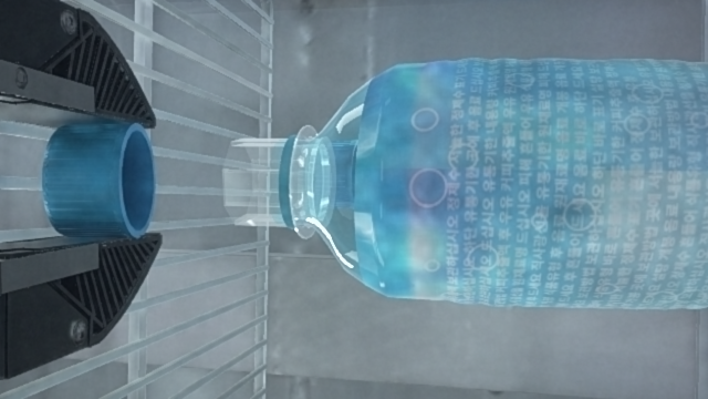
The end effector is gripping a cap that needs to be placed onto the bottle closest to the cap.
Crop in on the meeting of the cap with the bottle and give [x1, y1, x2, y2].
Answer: [80, 20, 340, 280]
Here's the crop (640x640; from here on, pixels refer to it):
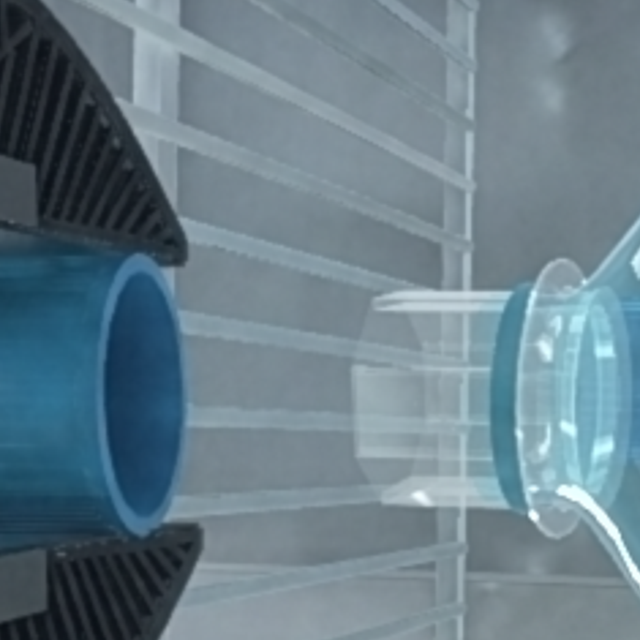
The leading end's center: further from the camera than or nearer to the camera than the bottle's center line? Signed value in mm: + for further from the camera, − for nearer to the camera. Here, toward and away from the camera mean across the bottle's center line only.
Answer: -16
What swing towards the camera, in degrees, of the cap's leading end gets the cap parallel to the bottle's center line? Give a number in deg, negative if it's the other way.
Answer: 13
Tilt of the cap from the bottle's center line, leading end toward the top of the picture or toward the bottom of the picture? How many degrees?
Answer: Up, 1 degree
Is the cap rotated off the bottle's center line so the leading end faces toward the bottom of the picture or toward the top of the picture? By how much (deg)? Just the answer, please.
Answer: Up, 1 degree
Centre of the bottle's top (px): (392, 396)
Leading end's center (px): (147, 395)
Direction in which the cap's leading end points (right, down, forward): [1.00, -0.01, 0.03]
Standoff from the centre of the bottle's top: 23 mm
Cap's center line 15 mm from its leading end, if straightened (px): (26, 393)
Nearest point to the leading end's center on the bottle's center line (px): (216, 393)
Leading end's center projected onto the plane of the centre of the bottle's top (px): (337, 398)
